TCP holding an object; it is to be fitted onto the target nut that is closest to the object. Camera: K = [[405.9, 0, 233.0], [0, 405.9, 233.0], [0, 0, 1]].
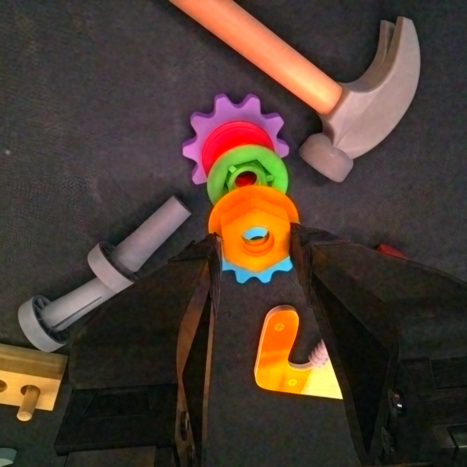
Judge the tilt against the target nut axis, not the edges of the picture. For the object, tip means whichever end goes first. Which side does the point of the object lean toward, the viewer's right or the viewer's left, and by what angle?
The viewer's right, 4.4°
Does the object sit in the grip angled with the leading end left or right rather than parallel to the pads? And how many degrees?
right, 0.1 deg
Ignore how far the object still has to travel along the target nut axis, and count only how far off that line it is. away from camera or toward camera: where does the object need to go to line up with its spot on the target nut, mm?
toward camera, 6.3 mm
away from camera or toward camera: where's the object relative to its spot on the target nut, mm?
away from camera, 6.3 mm
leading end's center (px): (253, 225)
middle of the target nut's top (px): (248, 185)
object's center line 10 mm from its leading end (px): (256, 239)
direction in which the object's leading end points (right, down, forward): [-0.04, -0.52, 0.86]
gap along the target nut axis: 22.2 mm
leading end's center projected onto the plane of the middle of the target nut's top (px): (245, 200)
